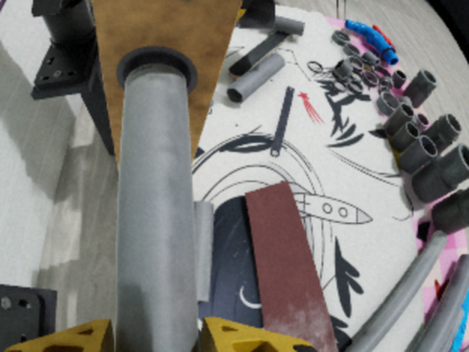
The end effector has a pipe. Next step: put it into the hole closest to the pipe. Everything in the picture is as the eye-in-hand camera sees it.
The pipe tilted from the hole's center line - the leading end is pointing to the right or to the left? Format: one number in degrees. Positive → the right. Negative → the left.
-5

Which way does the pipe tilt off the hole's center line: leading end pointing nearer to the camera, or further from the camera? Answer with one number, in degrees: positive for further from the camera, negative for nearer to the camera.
-1
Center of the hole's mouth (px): (156, 77)
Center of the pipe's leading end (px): (155, 84)
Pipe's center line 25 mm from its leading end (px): (155, 130)
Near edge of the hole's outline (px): (160, 51)
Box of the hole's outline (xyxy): [122, 51, 191, 99]
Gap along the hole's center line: 4.8 mm
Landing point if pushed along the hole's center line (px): (156, 77)
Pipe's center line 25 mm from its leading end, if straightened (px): (149, 128)
